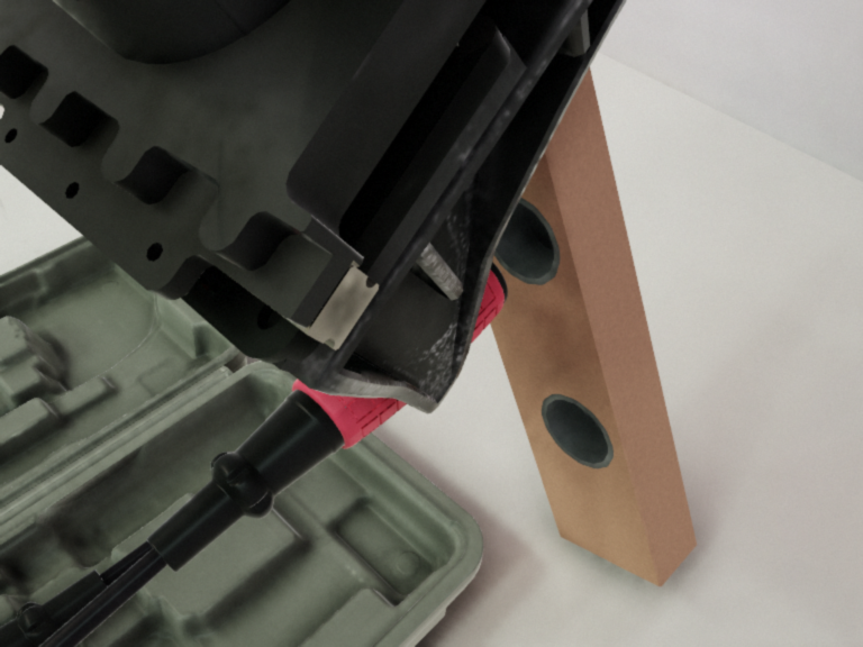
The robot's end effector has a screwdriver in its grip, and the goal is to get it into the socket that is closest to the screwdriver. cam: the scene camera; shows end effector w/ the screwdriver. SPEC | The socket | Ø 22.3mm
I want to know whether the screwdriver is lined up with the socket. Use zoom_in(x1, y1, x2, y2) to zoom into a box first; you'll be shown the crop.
zoom_in(130, 110, 580, 560)
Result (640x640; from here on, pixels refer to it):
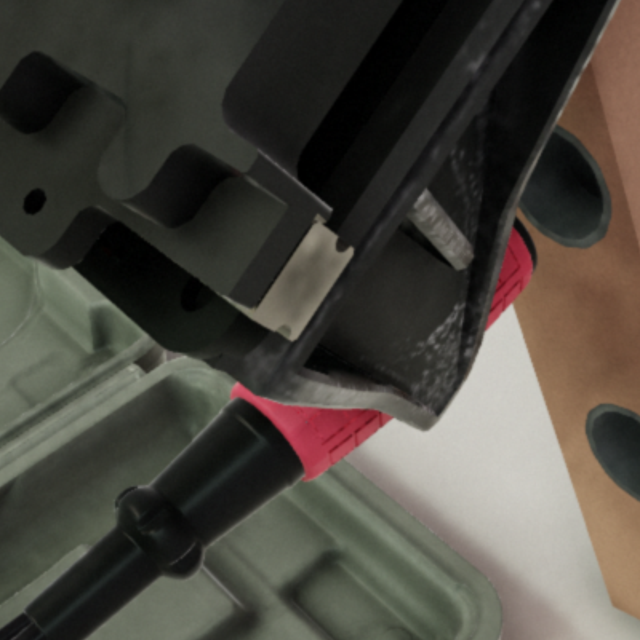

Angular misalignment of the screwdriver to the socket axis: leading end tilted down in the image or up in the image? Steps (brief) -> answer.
Leading end at x=505, y=231
50 mm back along its center line: x=296, y=413
If it were straight, that would be at x=281, y=383
The difference has a component of 33.4 px down in the image
At about 6.43 px/mm, that's 33.4 / 6.43 = 5.2 mm
Its tail end leans asin(5.2 / 50) = 6° that way, so its leading end points up in the image
So: up

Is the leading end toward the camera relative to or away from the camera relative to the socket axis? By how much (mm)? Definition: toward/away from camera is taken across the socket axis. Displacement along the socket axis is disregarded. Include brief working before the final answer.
Leading end at x=505, y=231, socket at x=554, y=184
Gap along the axis ≈ 12.3 mm
Pushed straight in, it lands at x=551, y=199
Its miss has a component of 10.6 px away from the camera
Scale that way ≈ 3.4 px/mm
Offset = 10.6 / 3.4 = 3.1 mm
So: 3.1 mm away

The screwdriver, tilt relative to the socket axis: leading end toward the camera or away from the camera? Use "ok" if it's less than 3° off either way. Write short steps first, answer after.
If it were straight, the screwdriver would be seen about 56° from end-on
It's seen about 60° from end-on
Its tail end leans 60 - 56 = 4° away from the camera, so its leading end points toward the camera
So: toward
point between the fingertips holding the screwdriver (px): x=428, y=319
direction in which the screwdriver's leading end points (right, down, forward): [0.69, -0.60, 0.41]
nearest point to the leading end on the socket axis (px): x=507, y=216
